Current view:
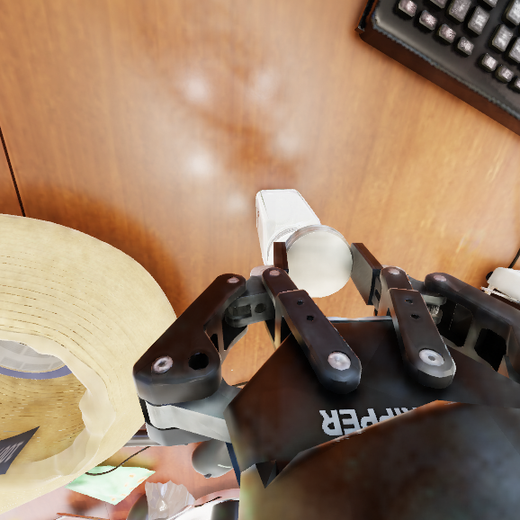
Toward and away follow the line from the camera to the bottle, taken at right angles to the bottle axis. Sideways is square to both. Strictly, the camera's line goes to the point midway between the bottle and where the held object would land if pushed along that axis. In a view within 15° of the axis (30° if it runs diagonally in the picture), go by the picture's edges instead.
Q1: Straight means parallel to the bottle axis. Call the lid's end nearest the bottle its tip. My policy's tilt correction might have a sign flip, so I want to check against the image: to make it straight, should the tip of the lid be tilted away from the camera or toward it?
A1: The tip should be tilted toward the camera.
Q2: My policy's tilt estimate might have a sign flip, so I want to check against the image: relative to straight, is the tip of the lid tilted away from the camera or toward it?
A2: The tip is tilted away from the camera.
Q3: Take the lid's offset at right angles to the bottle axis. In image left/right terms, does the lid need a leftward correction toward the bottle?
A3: Yes
